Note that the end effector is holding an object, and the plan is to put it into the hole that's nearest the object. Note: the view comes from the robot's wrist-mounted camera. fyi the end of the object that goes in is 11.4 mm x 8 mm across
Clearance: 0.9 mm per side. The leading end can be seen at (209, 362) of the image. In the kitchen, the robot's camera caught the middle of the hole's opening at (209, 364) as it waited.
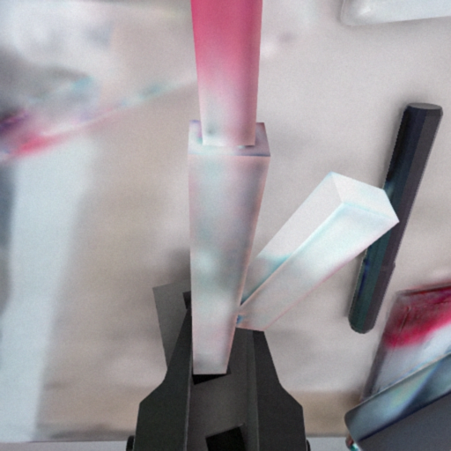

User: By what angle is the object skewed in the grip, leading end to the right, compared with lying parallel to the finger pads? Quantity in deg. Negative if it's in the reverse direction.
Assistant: 1

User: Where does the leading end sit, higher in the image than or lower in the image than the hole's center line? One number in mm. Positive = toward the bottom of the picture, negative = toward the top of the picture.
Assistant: -0.5

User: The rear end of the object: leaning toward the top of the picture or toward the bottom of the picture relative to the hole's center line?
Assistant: Up

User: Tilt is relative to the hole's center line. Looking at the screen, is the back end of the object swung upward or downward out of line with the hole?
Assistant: upward

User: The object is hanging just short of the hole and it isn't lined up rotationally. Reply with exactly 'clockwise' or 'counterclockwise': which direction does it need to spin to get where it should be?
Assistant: counterclockwise

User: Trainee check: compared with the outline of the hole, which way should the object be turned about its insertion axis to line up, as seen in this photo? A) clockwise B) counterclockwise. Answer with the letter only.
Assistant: B
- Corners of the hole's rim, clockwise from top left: (187, 355), (223, 345), (231, 373), (193, 385)
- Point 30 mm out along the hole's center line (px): (210, 341)

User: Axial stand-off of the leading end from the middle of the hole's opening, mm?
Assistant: Hard to tell when looking along the axis: probably 0 to 8 mm. A side view would help.
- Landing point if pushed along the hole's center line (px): (209, 363)
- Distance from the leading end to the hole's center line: 0.5 mm
